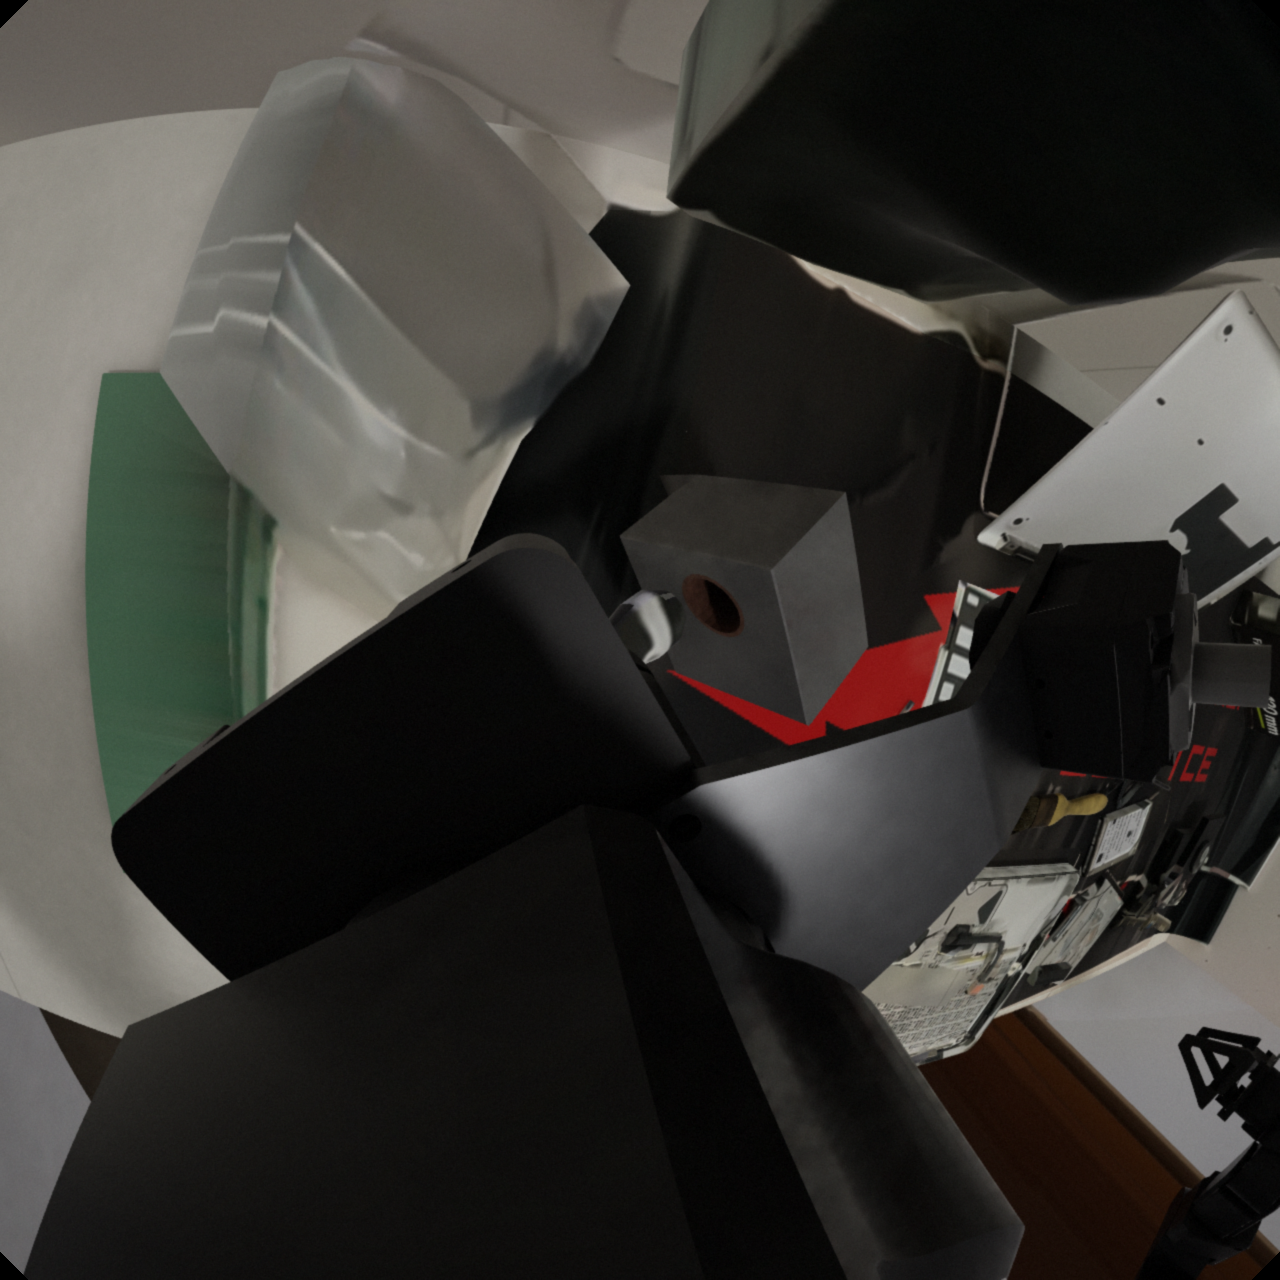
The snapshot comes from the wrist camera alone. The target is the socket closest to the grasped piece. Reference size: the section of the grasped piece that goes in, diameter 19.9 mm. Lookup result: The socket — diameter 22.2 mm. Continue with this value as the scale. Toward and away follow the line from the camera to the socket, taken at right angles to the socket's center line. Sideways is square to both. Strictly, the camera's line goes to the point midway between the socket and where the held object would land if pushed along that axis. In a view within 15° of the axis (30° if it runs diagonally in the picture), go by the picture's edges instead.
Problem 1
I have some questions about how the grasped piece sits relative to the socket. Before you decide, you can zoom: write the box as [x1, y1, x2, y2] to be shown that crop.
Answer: [610, 510, 770, 670]
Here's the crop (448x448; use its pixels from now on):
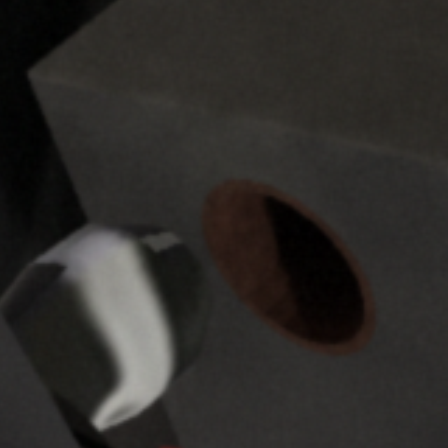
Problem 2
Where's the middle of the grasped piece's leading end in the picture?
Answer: (165,276)
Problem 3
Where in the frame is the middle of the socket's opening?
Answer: (286,269)
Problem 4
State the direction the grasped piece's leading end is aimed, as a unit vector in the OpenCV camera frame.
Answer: [0.68, -0.53, 0.50]
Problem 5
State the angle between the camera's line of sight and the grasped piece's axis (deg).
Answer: 56°
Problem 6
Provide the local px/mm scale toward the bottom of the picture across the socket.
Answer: 8.6
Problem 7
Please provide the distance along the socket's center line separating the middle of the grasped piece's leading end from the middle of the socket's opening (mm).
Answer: 12.5 mm
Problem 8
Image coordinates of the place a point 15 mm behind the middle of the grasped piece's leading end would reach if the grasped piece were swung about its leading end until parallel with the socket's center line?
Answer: (77,359)
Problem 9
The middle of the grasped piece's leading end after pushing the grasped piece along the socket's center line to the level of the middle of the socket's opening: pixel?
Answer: (234,211)
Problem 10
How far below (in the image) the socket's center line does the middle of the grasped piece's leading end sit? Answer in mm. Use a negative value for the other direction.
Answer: -9.1
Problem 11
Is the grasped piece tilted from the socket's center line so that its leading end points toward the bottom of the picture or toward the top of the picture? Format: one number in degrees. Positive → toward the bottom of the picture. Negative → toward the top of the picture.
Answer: +4
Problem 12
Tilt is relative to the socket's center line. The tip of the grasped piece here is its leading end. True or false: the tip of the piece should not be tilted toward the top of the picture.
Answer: False
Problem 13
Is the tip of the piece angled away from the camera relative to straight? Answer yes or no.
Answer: yes
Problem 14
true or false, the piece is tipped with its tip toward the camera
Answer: false
